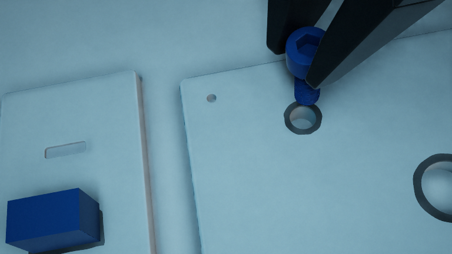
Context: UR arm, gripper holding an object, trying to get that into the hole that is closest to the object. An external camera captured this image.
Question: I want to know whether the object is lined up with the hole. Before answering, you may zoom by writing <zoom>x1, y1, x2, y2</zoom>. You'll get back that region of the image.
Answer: <zoom>240, 30, 360, 150</zoom>
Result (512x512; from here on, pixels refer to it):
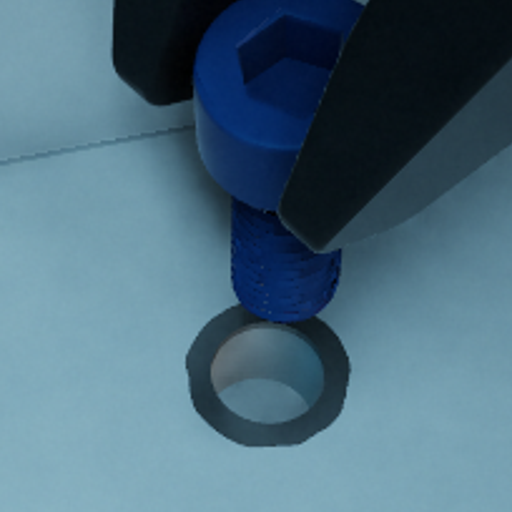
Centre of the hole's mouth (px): (268, 372)
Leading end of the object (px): (285, 279)
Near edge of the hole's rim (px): (260, 423)
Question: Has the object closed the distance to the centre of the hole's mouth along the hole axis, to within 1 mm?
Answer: No
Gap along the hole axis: 4.3 mm
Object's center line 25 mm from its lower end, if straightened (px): (314, 89)
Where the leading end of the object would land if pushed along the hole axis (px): (281, 306)
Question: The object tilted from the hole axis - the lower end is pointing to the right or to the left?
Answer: Right
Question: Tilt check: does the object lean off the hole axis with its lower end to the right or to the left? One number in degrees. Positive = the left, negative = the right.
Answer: -4
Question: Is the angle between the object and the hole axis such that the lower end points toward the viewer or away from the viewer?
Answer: Away
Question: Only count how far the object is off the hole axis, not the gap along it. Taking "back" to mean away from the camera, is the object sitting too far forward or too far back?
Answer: too far back
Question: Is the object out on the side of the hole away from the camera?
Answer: Yes
